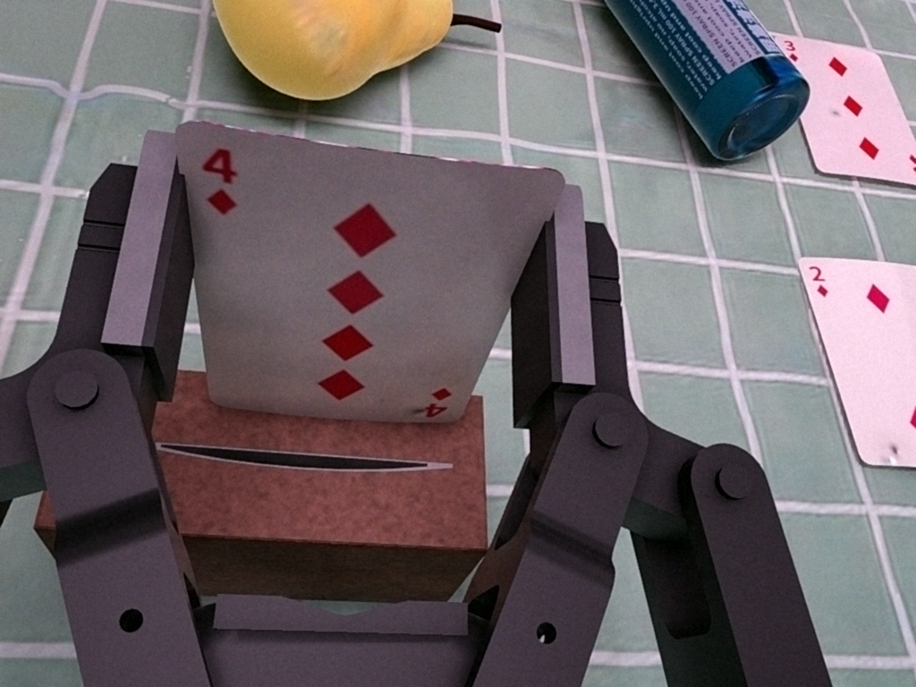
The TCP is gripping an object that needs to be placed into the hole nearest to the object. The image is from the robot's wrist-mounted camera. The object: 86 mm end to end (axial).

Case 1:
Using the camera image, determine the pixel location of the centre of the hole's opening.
(297, 460)
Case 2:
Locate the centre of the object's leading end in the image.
(337, 415)
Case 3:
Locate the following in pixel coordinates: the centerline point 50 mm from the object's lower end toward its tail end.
(357, 292)
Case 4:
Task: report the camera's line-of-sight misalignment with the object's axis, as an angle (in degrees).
26 deg
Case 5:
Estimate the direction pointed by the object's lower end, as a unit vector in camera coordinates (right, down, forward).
[-0.19, 0.51, 0.84]
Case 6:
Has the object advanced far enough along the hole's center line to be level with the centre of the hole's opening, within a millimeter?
Yes
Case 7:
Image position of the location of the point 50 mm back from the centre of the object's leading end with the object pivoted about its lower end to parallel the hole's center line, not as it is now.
(362, 293)
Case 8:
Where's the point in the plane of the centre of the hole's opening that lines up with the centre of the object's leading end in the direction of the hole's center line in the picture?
(337, 416)
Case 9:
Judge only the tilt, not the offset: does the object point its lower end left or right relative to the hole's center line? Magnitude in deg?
Right, 1 deg
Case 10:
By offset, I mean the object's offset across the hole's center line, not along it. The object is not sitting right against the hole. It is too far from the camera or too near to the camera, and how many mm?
Too far from the camera, by 12.0 mm.
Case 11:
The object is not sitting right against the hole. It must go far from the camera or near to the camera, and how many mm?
Near to the camera, by 12.0 mm.
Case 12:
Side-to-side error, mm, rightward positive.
7.2 mm
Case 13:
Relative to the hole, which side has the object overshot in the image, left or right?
Right
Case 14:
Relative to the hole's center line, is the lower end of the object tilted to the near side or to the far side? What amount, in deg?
0 deg
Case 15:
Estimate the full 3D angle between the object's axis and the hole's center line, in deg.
1 deg
